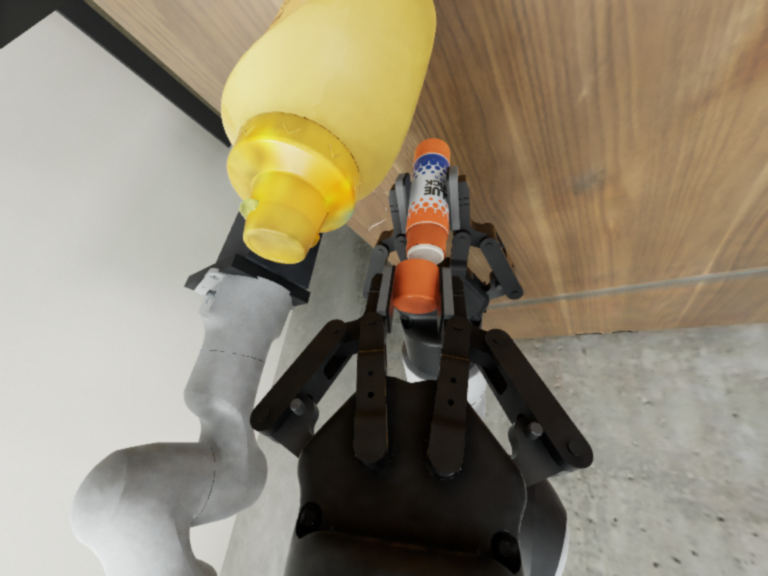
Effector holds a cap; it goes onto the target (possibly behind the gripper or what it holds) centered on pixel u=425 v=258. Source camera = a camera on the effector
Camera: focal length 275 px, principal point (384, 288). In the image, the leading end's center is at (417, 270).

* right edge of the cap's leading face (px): (439, 271)
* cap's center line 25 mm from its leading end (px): (415, 306)
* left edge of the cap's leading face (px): (395, 269)
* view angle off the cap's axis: 60°
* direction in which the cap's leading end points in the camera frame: [0.10, -0.89, 0.43]

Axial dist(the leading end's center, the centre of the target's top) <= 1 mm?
no
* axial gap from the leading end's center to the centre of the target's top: 6.2 mm
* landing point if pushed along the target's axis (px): (417, 261)

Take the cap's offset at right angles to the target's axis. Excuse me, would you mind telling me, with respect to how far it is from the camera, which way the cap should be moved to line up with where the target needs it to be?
Nearer the camera

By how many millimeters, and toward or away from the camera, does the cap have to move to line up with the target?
4.6 mm toward the camera.

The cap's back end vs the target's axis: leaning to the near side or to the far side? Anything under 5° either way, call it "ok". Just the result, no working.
ok
